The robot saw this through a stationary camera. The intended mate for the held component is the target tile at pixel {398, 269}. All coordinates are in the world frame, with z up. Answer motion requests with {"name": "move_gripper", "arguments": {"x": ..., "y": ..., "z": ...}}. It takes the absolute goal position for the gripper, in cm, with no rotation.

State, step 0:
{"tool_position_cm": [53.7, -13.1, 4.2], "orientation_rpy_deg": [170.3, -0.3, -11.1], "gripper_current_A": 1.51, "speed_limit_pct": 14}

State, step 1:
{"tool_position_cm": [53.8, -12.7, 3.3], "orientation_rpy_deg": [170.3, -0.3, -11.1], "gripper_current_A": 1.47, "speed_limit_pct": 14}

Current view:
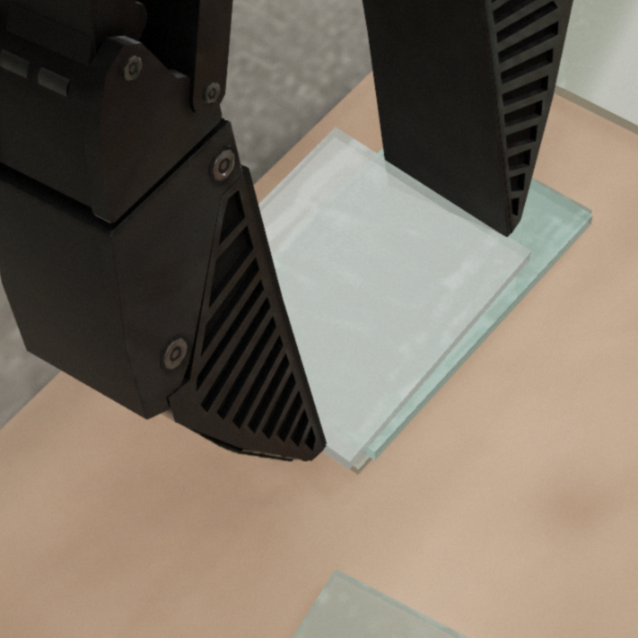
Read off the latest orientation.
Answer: [170.3, -0.3, -11.1]

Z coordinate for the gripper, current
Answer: 3.3
